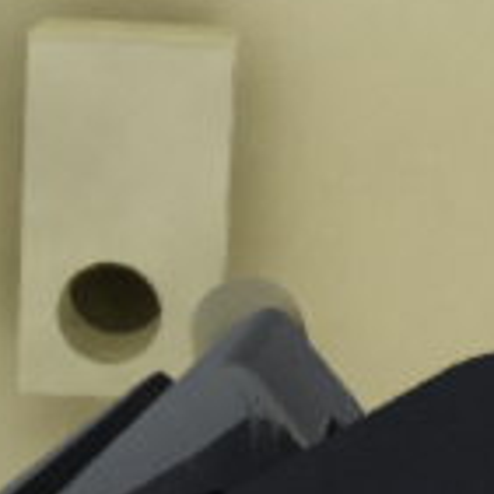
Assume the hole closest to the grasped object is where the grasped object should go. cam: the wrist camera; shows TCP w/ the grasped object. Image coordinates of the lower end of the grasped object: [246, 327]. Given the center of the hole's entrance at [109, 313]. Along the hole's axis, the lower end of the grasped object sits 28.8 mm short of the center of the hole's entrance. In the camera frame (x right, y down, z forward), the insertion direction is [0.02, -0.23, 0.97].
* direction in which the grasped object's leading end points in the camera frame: [-0.08, -0.44, 0.89]
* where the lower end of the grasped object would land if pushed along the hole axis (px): [248, 269]
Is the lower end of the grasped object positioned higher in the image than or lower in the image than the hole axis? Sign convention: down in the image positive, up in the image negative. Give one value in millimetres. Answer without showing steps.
-5.2
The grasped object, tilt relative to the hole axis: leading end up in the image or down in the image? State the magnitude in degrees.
Can't tell exactly from this view: probably between 21.0 deg up and 15.0 deg down. I'd look again from closer, or from another side.
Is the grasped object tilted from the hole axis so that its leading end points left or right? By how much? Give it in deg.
Unclear from this view: probably between 36.0 deg left and 0.0 deg. I'd look again from closer, or from another side.
